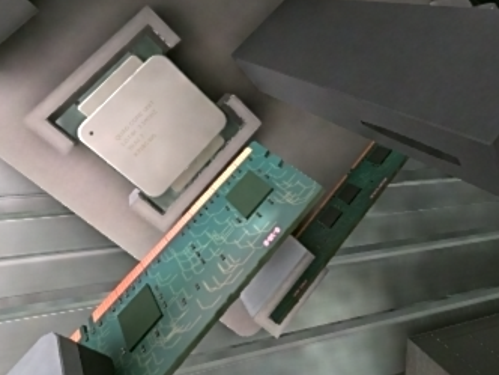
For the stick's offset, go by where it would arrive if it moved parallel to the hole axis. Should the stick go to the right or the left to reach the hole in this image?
The right
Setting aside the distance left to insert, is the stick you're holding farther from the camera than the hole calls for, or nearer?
Nearer
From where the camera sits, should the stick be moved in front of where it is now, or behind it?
behind
